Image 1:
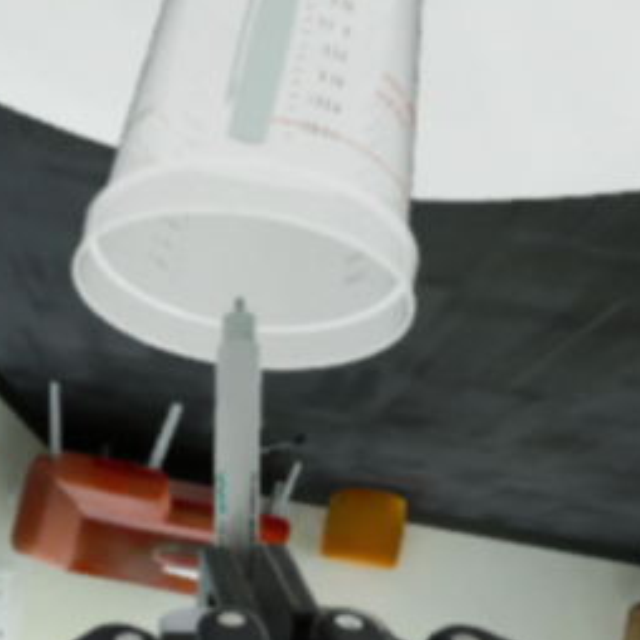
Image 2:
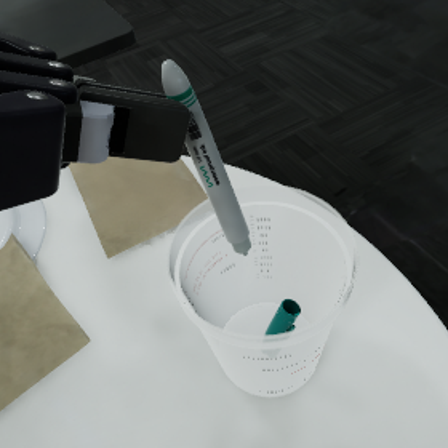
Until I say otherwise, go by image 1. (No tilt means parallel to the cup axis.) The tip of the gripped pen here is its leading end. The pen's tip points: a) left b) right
a
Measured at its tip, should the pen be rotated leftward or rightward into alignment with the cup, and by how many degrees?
Rightward, 8.7°
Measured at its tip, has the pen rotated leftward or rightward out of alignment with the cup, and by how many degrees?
Leftward, 8.7°
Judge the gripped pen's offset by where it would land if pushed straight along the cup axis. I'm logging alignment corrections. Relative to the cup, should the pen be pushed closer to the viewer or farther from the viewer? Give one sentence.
It should be pushed farther from the viewer.
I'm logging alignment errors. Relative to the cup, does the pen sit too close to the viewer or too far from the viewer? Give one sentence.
It sits too close to the viewer.
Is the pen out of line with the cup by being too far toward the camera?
Yes
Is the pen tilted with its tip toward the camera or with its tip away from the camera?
It's tilted 7.4° with its tip away from the camera.
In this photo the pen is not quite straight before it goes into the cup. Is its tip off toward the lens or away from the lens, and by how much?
Away from the lens, 7.4°
